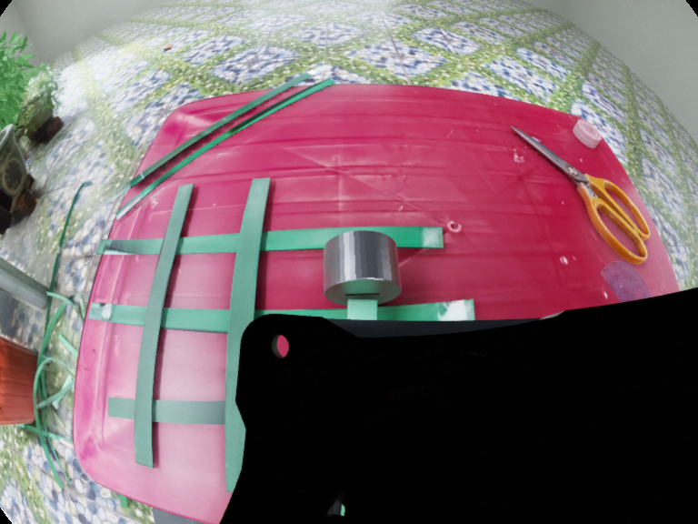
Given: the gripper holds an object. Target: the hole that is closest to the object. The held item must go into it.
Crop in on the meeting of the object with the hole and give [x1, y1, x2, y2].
[310, 250, 410, 350]
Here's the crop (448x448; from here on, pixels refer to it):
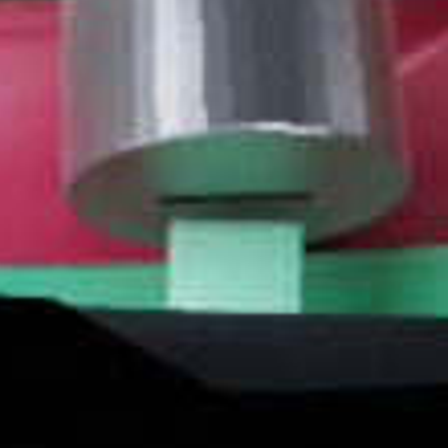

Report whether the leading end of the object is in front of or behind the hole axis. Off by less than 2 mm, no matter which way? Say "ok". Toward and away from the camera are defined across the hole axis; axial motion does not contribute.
Behind

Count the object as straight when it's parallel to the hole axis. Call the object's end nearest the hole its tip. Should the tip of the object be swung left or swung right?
It should be swung left.

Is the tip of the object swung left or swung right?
It's swung right.
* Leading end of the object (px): (236,221)
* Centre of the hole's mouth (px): (236,198)
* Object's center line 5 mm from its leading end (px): (235,261)
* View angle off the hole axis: 69.8°
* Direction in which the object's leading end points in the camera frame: [0.03, -0.90, 0.44]
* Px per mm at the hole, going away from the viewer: 2.9
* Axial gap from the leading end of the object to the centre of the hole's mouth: 2 mm
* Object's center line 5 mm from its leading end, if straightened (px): (238,261)
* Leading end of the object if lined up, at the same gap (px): (237,210)
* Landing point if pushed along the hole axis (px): (235,209)
